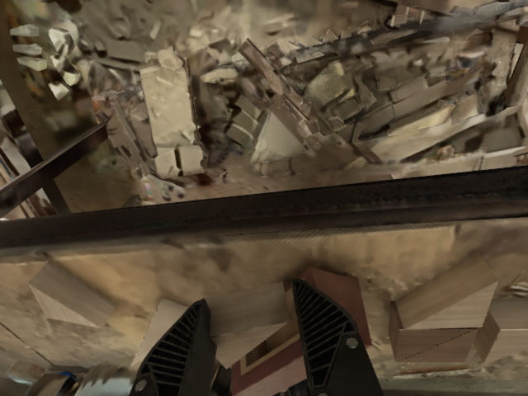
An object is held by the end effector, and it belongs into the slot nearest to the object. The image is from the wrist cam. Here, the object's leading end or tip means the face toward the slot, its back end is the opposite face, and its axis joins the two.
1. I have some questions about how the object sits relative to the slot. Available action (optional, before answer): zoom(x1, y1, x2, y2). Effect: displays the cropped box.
zoom(160, 136, 420, 396)
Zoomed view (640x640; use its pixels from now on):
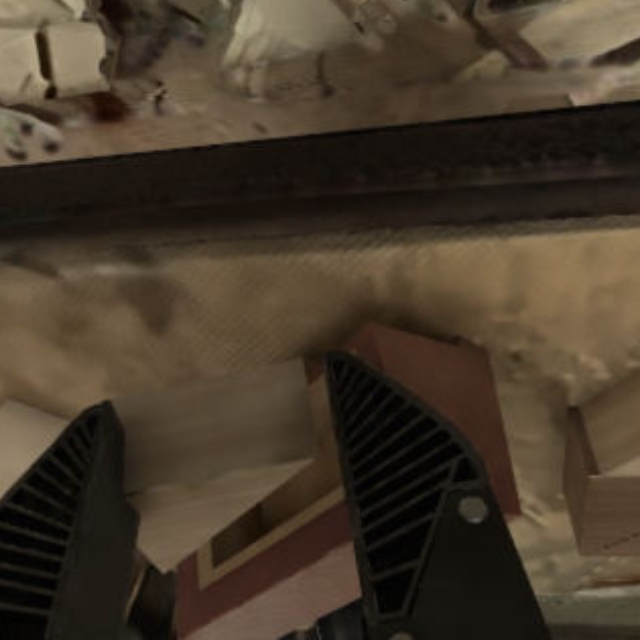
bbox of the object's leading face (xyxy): [162, 357, 320, 575]
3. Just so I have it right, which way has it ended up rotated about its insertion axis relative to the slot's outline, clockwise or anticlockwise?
Anticlockwise
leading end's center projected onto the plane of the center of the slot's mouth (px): (314, 483)
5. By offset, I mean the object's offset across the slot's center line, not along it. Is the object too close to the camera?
Yes.
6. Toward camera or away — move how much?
20.7 mm away from the camera.
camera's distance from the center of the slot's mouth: 22.5 cm
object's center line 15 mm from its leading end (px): (176, 462)
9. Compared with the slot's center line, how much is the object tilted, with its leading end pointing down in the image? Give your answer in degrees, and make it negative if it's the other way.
2
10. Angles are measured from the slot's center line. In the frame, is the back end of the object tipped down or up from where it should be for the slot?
up
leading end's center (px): (229, 472)
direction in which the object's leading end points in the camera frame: [0.83, 0.35, 0.43]
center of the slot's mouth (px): (272, 476)
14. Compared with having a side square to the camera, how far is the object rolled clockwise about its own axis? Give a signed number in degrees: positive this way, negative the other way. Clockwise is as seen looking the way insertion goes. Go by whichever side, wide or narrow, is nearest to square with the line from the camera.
-28
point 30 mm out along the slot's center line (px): (182, 464)
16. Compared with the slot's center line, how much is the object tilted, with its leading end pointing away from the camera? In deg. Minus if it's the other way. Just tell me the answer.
0
